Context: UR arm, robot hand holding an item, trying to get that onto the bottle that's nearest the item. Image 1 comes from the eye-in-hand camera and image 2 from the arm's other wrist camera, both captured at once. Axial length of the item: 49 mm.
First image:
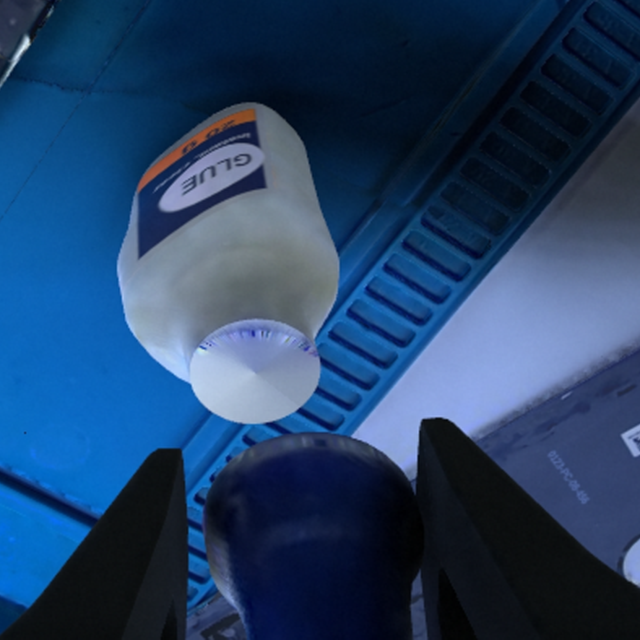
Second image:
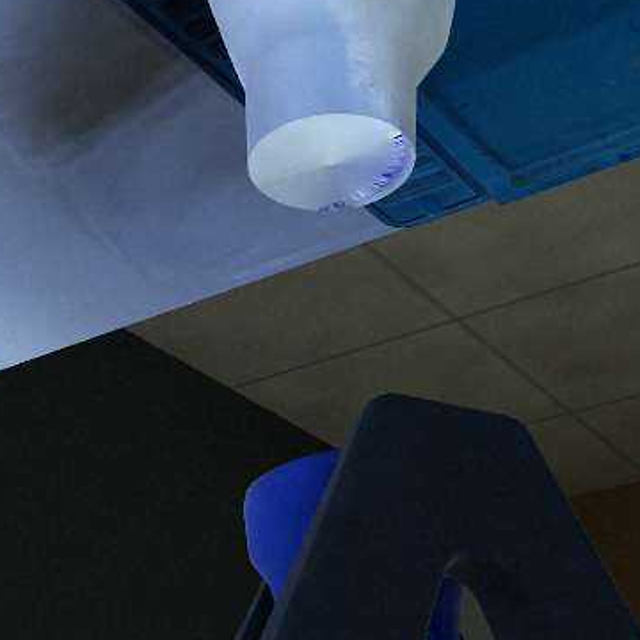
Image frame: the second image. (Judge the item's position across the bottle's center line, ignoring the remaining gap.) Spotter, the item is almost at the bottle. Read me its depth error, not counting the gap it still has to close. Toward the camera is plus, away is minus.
-5.2 mm
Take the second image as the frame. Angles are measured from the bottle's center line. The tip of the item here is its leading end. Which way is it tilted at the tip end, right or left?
left
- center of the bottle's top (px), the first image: (254, 373)
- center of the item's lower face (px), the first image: (309, 514)
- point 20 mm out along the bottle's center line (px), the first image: (263, 467)
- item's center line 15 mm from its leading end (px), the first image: (325, 616)
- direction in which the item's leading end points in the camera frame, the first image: [-0.08, -0.33, 0.94]
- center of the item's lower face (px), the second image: (360, 487)
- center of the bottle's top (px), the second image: (330, 165)
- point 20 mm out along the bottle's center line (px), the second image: (337, 341)
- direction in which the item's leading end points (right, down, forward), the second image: [-0.09, -0.90, 0.44]
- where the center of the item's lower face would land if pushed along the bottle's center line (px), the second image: (346, 192)
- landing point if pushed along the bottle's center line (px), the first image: (285, 350)
